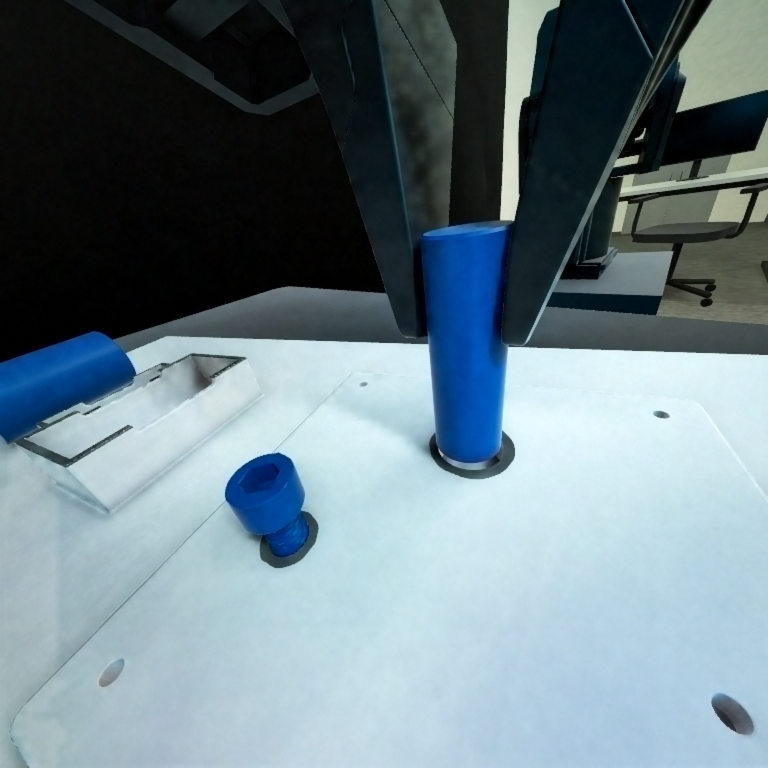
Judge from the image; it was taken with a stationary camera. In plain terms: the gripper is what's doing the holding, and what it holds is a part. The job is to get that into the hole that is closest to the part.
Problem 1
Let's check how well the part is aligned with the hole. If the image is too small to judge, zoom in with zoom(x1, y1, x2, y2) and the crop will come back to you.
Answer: zoom(260, 150, 670, 560)
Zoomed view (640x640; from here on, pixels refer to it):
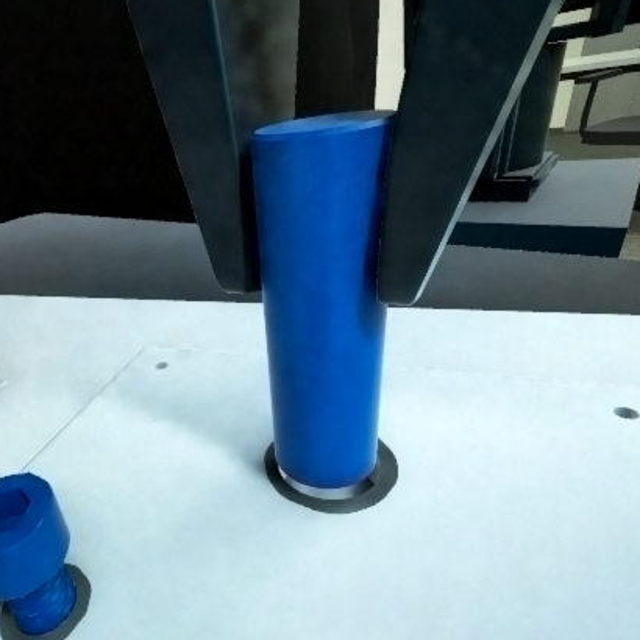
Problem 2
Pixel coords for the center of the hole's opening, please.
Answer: [328, 461]
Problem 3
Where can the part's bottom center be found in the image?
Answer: [324, 454]
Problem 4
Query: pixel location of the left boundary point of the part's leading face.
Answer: [275, 452]
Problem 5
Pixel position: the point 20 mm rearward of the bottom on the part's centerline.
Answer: [323, 350]
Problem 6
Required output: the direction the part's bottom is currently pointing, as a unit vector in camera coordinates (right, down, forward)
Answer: [0.15, 0.84, 0.51]
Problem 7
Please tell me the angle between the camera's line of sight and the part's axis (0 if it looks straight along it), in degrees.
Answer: 47 degrees
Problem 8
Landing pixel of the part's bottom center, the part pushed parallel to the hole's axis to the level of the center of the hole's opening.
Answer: [324, 467]
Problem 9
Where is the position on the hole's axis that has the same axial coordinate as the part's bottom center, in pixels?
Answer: [328, 447]
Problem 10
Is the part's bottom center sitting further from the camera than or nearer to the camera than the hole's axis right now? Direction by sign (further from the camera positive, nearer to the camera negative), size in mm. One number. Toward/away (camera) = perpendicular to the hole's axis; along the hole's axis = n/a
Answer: -1.7
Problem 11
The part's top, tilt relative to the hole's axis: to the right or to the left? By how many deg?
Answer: 0 degrees
